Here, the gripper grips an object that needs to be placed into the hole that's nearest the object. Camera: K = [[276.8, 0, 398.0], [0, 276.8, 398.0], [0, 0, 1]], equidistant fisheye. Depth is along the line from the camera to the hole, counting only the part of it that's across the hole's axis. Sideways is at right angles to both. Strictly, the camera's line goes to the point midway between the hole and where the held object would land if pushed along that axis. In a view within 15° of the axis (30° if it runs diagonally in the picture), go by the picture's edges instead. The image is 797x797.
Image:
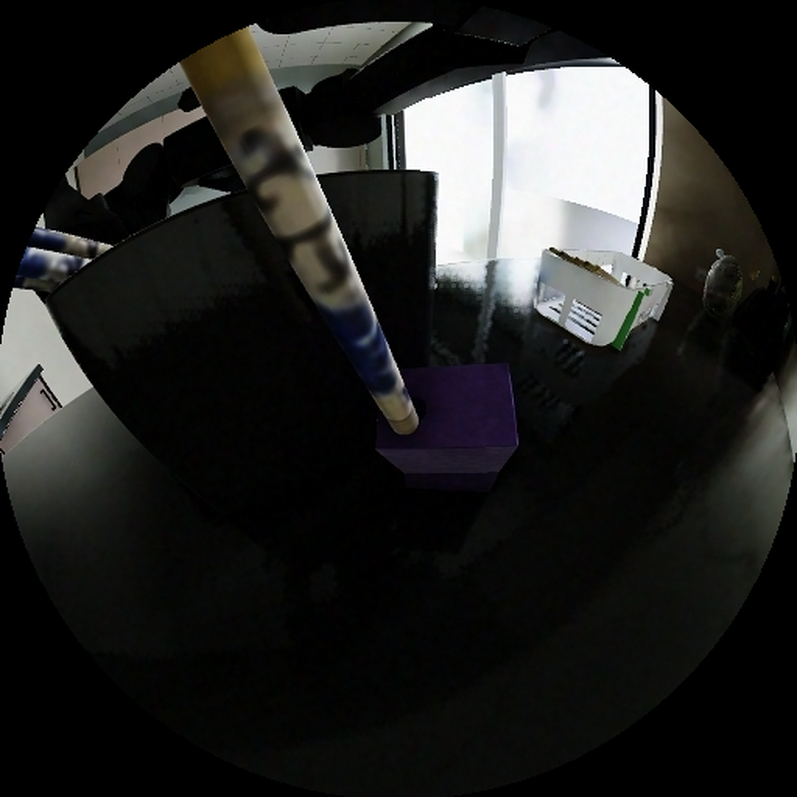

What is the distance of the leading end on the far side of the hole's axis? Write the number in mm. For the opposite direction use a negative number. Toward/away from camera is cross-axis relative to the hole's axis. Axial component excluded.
-4.1

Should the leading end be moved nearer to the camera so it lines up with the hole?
no

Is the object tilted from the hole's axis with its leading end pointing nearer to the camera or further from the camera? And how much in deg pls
nearer, 5°

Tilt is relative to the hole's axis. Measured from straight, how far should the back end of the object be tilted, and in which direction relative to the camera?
5°, toward the camera

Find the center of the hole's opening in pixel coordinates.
(413, 409)

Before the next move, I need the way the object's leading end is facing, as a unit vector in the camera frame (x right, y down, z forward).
[0.24, 0.49, 0.84]

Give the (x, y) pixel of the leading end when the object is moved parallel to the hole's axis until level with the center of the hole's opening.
(407, 426)

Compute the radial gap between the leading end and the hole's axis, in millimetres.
5.5 mm
